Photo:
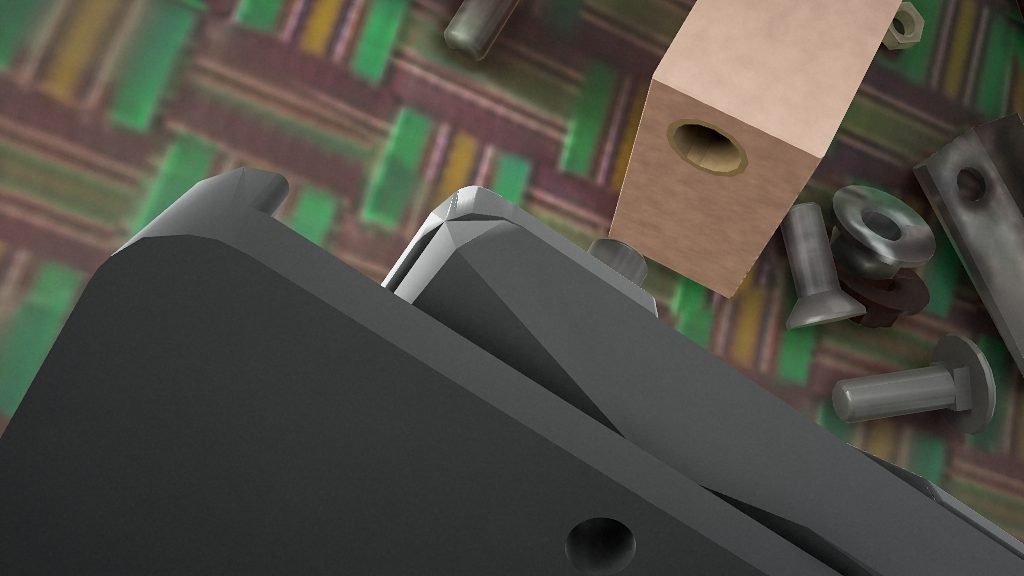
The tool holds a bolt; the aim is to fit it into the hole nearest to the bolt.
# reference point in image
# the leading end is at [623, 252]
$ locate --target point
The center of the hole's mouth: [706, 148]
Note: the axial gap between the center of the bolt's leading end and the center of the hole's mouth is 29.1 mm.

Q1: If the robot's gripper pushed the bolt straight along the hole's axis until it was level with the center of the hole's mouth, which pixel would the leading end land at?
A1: [698, 118]
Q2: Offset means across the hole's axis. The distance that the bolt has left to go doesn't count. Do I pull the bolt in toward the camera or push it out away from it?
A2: Push it out away from the camera, 7.4 mm.
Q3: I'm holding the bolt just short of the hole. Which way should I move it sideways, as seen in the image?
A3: Right.
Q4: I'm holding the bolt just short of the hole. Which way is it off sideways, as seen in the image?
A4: Left.
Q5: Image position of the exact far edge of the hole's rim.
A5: [697, 164]
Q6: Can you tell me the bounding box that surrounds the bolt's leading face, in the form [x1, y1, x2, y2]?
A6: [595, 233, 651, 270]
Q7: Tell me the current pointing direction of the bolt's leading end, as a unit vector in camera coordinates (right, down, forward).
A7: [0.49, -0.81, 0.32]
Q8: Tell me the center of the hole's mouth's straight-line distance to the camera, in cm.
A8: 18.5 cm
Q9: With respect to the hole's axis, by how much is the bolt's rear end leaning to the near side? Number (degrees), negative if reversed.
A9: -1
